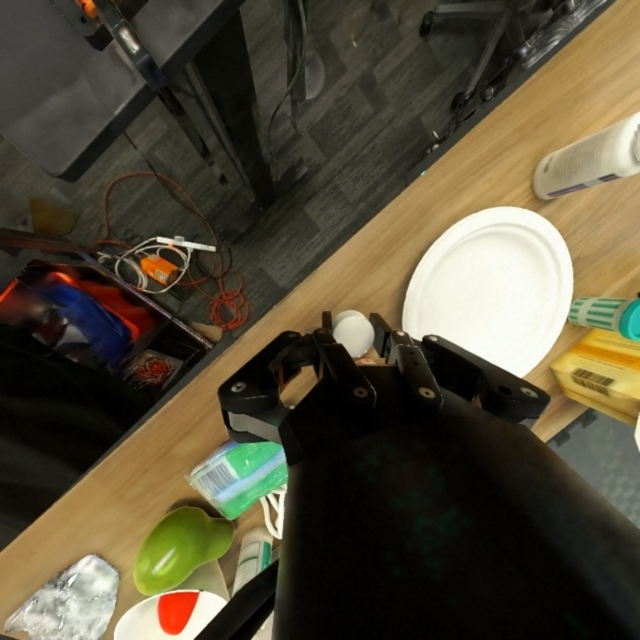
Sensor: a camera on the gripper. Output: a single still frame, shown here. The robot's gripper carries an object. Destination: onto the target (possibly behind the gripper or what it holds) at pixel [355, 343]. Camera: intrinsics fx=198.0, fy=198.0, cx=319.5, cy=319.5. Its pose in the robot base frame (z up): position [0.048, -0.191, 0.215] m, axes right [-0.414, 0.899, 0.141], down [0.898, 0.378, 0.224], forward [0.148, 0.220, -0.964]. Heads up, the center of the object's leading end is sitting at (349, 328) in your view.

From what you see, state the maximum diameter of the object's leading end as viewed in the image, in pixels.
38

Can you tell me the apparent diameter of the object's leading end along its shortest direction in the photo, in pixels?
36

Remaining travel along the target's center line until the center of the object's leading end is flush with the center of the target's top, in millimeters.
9.7 mm

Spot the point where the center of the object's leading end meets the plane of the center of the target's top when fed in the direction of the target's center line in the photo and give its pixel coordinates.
(346, 325)

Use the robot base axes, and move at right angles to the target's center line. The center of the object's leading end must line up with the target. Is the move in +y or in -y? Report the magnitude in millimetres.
15.1 mm +y

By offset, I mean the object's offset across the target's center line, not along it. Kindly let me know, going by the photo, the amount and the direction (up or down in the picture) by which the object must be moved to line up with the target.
Down, 17.1 mm

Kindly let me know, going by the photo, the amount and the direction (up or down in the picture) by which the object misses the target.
Up, 17.1 mm

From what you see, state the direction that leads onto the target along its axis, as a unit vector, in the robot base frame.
[0.00, 0.00, -1.00]

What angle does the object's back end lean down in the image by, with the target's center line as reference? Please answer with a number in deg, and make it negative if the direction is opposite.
3

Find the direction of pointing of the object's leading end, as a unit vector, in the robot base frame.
[-0.10, 0.09, -0.99]

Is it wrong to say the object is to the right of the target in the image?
Yes

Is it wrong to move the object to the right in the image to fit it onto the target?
No

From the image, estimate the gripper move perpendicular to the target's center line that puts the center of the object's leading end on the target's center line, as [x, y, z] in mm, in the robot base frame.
[11.8, 15.1, 0.0]
